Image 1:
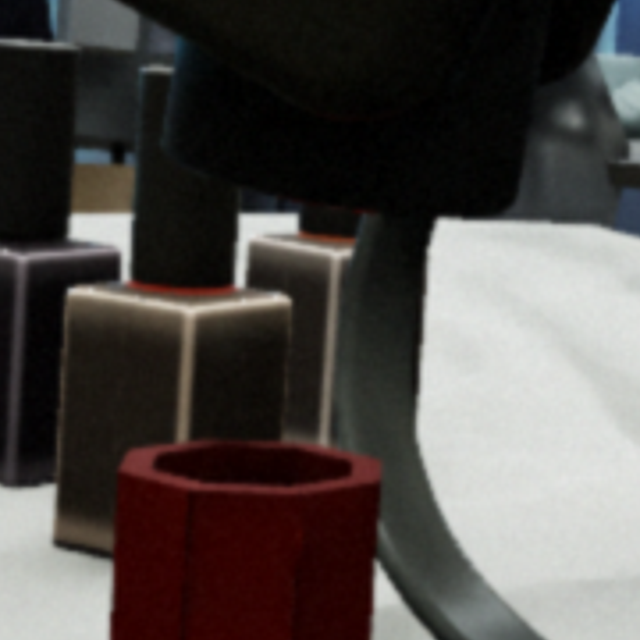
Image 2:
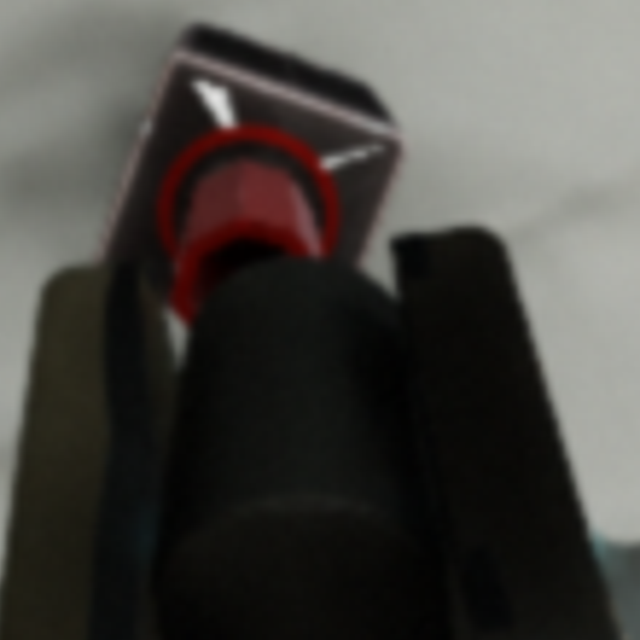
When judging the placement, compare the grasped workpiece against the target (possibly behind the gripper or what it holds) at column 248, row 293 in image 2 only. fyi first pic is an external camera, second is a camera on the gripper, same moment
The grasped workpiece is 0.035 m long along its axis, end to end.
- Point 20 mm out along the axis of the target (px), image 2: (252, 367)
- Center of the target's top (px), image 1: (252, 464)
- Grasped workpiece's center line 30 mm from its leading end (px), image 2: (303, 588)
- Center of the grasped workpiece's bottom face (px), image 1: (341, 176)
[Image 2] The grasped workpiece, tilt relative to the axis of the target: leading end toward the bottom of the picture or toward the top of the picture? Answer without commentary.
Up
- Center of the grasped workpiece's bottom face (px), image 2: (300, 363)
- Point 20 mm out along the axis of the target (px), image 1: (280, 45)
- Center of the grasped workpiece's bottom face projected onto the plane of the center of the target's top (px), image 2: (292, 313)
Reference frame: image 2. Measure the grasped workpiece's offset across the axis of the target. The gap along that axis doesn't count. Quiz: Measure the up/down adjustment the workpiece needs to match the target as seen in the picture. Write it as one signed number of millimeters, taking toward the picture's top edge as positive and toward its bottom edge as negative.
+1.7 mm
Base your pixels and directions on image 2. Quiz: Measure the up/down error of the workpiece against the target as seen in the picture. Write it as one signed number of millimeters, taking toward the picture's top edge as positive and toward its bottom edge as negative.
-1.7 mm
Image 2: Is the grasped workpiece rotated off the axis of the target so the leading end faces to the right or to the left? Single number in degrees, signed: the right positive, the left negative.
3
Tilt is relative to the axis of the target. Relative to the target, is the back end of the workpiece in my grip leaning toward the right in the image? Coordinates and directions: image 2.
No
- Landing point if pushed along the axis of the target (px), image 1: (322, 458)
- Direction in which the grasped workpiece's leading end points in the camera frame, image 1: [-0.20, 0.96, 0.17]
